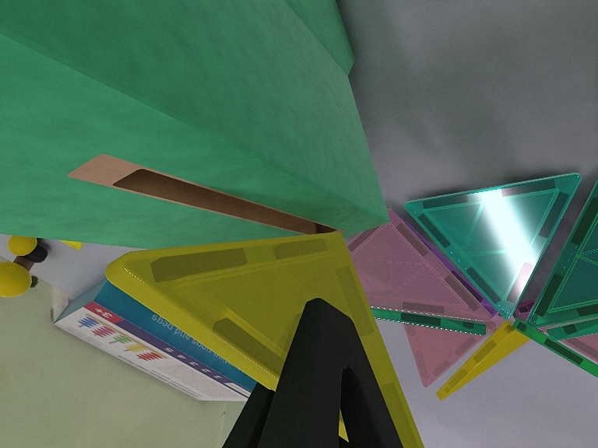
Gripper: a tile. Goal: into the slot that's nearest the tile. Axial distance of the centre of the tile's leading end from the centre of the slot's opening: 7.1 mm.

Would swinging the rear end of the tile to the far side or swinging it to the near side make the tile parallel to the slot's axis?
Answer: Near side
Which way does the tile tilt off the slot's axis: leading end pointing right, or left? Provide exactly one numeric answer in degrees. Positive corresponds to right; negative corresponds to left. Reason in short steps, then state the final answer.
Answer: Leading end at x=260, y=242
20 mm back along its center line: x=290, y=329
If it were straight, that would be at x=278, y=333
The difference has a component of 12.9 px right
At about 4.76 px/mm, that's 12.9 / 4.76 = 2.7 mm
Its rear end leans asin(2.7 / 20) = 8° that way, so its leading end points left
=> -8
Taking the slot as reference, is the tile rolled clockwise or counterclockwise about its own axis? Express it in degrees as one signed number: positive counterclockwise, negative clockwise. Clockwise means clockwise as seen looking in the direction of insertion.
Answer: 5
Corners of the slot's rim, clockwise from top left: x=110, y=185, x=140, y=168, x=338, y=230, x=318, y=236
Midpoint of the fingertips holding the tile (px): x=322, y=315
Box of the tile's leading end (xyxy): [103, 231, 341, 263]
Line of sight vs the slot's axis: 72 deg
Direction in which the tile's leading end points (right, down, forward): [-0.34, -0.92, 0.18]
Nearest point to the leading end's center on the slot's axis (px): x=267, y=243
